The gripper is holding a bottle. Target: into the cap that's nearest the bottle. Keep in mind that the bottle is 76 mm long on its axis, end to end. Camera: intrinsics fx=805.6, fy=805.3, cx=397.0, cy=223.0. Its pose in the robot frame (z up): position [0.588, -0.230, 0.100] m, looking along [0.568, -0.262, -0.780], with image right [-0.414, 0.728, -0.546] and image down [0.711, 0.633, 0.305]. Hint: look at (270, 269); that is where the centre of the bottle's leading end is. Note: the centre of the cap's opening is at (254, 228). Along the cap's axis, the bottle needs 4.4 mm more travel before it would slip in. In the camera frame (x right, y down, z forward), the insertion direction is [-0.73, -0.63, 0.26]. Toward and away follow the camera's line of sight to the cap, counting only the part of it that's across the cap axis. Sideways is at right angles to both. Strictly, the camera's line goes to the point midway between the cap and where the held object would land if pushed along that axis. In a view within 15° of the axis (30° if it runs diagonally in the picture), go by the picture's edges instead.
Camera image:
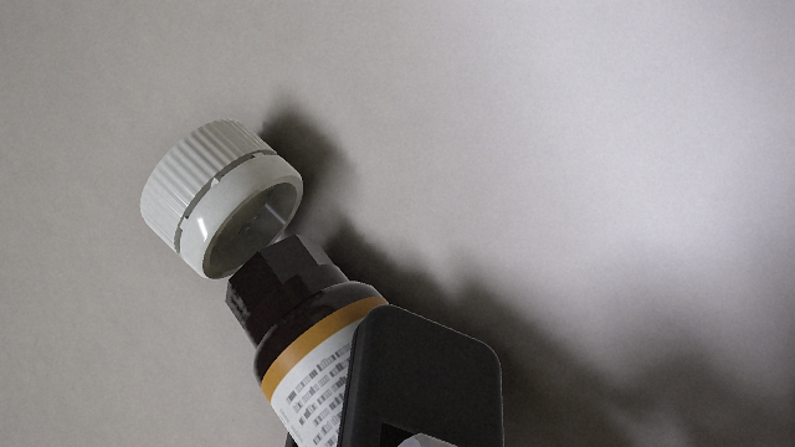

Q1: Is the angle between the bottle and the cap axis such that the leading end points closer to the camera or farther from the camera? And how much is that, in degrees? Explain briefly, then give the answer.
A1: If it were straight, the bottle would be seen about 70° from end-on
It's seen about 66° from end-on
Its rear end leans 70 - 66 = 4° closer to the camera, so its leading end points farther from the camera
Final answer: farther, 4°
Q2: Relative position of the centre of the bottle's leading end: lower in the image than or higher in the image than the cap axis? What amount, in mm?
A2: lower, 3.2 mm
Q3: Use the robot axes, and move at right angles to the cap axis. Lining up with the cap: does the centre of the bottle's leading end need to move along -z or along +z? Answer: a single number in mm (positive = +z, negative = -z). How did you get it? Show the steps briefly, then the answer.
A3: Move down in the image ≈ -3.2 mm, along [0.72, 0.00, 0.70]
Move farther from the camera ≈ -6.9 mm, along [0.70, 0.00, -0.72]
z: -3.2 × 0.7 + -6.9 × -0.72 = 2.7 mm
Final answer: 2.7
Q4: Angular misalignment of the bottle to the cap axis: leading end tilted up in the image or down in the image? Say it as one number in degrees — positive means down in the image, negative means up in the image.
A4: -10
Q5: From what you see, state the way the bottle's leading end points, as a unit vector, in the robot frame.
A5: [-0.06, -0.98, -0.18]
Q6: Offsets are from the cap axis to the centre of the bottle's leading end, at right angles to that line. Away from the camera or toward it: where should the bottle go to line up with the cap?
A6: Toward it
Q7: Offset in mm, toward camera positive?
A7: -6.9 mm
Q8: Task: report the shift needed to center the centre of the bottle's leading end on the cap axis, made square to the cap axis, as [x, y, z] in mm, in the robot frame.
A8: [-7.1, 0.0, 2.7]
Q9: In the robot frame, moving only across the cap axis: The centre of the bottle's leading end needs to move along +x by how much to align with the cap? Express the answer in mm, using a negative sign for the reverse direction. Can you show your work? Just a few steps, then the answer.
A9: Move down in the image ≈ -3.2 mm, along [0.72, 0.00, 0.70]
Move farther from the camera ≈ -6.9 mm, along [0.70, 0.00, -0.72]
x: -3.2 × 0.72 + -6.9 × 0.7 = -7.1 mm
Final answer: -7.1
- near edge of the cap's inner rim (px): (237, 210)
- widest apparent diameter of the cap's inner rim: 117 px
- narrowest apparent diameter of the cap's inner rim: 44 px
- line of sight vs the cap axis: 68°
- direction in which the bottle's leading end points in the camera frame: [-0.59, -0.72, 0.36]
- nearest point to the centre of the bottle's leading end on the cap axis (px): (273, 245)
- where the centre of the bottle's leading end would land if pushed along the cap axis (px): (252, 252)
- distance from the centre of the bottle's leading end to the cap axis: 7.6 mm
